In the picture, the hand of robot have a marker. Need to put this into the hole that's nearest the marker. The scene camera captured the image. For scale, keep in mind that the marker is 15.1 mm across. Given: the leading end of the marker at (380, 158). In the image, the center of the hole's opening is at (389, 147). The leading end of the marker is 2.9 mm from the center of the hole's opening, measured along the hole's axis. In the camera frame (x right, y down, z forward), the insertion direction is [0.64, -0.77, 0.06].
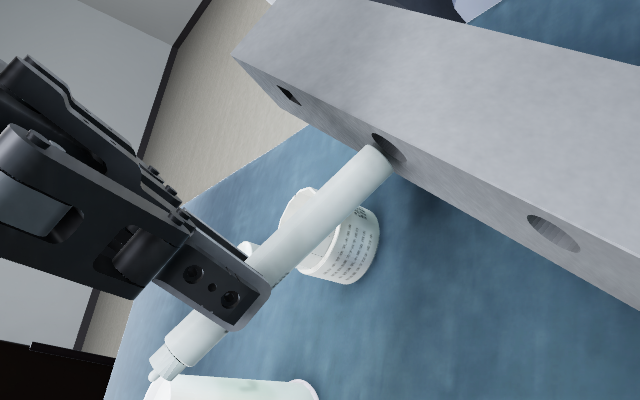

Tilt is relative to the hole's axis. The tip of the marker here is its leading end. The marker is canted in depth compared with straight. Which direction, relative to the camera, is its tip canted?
Away from the camera
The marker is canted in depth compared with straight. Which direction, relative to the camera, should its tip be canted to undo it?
Toward the camera
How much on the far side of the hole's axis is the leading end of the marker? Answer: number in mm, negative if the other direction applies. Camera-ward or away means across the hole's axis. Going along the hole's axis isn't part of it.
11
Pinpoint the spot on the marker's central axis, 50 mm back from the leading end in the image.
(287, 247)
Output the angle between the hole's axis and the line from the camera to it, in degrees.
78°
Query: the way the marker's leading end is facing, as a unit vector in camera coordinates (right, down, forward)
[0.72, -0.69, 0.10]
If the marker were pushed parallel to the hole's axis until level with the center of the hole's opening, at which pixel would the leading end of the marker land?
(385, 152)
